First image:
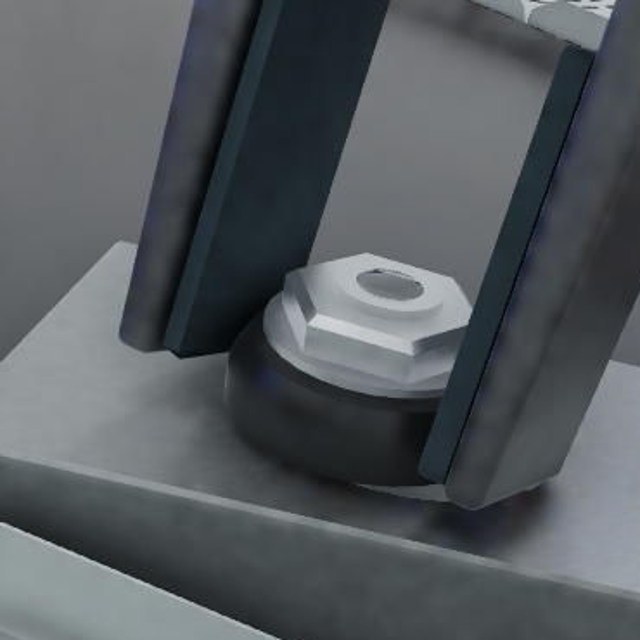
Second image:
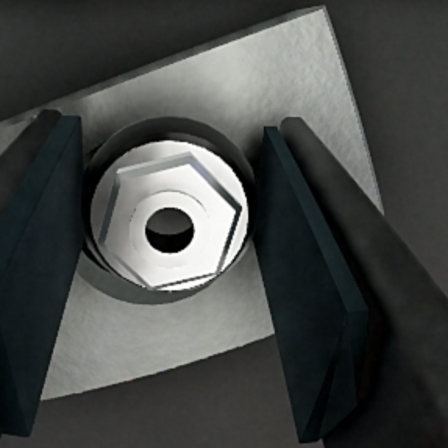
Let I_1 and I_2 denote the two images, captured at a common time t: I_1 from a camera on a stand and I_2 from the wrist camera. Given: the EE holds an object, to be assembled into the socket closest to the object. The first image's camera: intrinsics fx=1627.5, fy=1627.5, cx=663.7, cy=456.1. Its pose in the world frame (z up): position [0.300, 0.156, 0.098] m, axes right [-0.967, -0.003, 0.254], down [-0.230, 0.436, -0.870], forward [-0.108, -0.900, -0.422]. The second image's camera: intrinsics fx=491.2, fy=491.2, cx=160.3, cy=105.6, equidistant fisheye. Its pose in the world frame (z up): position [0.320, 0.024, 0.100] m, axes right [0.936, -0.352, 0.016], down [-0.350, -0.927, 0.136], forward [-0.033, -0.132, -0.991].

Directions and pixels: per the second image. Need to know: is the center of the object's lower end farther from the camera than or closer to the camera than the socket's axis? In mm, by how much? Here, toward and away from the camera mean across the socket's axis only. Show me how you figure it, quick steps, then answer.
The second image: leading end at (168, 202), socket at (149, 224)
The first image: leading end at (366, 409), socket at (410, 423)
Let g be the gap along the axis, d the offset away from the second image's camera, and s the offset to the right in the second image
s ≈ 3.4 mm
In the second image it looks -3.7 mm out along the axis: 0.37 g + 0.93 d - 0.05 s = -3.7
In the first image it looks 0.5 mm out along the axis: 0.9 g + 0.41 d + 0.16 s = 0.5
Solving: g = 2.1 mm, d = -4.6 mm
So: 4.6 mm closer

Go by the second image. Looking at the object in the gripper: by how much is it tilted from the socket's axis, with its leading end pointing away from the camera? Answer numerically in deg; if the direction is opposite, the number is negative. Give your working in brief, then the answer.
If it were straight, the object would be seen about 19° from end-on
It's seen about 15° from end-on
Its tail end leans 19 - 15 = 4° closer to the camera, so its leading end points farther from the camera
So: 4

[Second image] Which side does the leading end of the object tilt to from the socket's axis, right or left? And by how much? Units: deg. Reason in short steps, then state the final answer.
Leading end at (168, 202)
10 mm back along its center line: (169, 220)
If it were straight, that would be at (170, 224)
The difference has a component of 1.2 px left
At about 6.69 px/mm, that's 1.2 / 6.69 = 0.2 mm
Its tail end leans asin(0.2 / 10) = 1° that way, so its leading end points right
So: 1° right

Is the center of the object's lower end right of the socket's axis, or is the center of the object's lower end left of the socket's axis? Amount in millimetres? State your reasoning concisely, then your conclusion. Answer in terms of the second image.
Leading end at (168, 202), socket at (149, 224)
Gap along the axis ≈ 2.0 mm
Pushed straight in, it lands at (168, 198)
Its miss has a component of 19.4 px right
Scale that way ≈ 5.74 px/mm
Offset = 19.4 / 5.74 = 3.4 mm
So: 3.4 mm right
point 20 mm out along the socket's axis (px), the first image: (446, 255)
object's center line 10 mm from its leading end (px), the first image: (382, 327)
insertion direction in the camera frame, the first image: [-0.25, 0.87, 0.42]
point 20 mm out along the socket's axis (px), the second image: (149, 276)
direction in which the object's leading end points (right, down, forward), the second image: [0.00, -0.07, 1.00]
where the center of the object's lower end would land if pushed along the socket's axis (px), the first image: (363, 426)
